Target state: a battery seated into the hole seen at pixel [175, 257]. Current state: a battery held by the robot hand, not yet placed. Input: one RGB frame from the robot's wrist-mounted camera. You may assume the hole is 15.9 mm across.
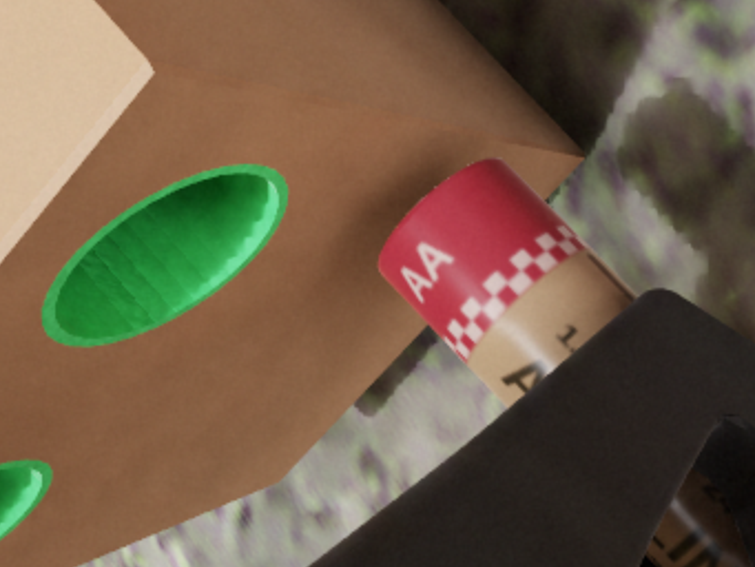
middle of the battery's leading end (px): (433, 205)
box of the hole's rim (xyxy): [55, 173, 278, 338]
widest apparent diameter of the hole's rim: 255 px
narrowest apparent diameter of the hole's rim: 106 px
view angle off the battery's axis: 72°
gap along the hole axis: 3.7 mm
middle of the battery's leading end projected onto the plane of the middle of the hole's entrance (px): (405, 175)
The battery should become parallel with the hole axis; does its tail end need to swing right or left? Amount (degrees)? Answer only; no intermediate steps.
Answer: 1° left
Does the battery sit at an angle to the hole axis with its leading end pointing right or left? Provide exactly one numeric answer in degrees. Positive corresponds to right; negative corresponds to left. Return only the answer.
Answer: -1
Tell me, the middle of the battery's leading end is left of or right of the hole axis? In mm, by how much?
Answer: 16.6 mm right
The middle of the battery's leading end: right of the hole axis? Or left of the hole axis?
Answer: right
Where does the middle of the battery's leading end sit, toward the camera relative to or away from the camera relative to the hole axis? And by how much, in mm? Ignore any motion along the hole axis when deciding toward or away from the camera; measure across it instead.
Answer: 14.0 mm away
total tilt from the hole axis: 2°
